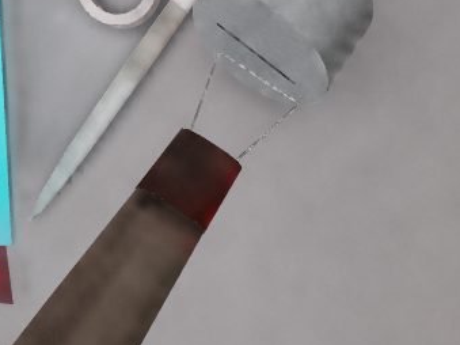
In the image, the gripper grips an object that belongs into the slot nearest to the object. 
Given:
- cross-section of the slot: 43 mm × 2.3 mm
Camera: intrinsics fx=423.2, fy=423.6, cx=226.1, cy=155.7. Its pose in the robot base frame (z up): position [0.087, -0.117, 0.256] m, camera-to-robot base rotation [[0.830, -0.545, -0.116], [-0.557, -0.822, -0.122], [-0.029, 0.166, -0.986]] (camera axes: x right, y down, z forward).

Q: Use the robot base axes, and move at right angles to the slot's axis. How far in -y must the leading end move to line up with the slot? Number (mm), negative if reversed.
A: -7.1
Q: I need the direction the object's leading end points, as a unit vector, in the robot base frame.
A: [0.66, 0.24, -0.71]
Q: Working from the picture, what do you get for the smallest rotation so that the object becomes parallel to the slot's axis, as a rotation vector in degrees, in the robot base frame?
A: [7, -21, 0]
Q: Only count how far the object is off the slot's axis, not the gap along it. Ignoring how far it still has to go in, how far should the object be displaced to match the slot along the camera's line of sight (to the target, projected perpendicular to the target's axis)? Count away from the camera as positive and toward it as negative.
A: -3.3 mm
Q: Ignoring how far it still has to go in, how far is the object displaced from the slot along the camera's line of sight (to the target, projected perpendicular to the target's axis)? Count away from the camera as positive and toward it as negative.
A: +3.3 mm
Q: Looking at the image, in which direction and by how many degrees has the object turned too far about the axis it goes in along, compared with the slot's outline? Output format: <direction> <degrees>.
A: counterclockwise 5.5
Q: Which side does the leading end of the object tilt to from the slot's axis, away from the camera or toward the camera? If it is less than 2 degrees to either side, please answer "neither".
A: away
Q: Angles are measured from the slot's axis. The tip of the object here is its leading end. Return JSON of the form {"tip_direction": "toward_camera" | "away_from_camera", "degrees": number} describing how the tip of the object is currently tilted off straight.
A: {"tip_direction": "away_from_camera", "degrees": 22.7}
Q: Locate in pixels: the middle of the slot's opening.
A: [256, 54]
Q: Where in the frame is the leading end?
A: [259, 76]
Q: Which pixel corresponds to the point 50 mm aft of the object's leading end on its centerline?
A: [208, 153]
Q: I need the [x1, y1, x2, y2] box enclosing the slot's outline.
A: [216, 23, 295, 84]
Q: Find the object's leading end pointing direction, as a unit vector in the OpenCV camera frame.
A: [0.43, -0.68, 0.60]
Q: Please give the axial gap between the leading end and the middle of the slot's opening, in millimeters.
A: 6.1 mm
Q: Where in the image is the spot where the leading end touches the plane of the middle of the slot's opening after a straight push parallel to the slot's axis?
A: [267, 66]
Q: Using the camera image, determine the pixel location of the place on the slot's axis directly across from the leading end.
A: [248, 64]
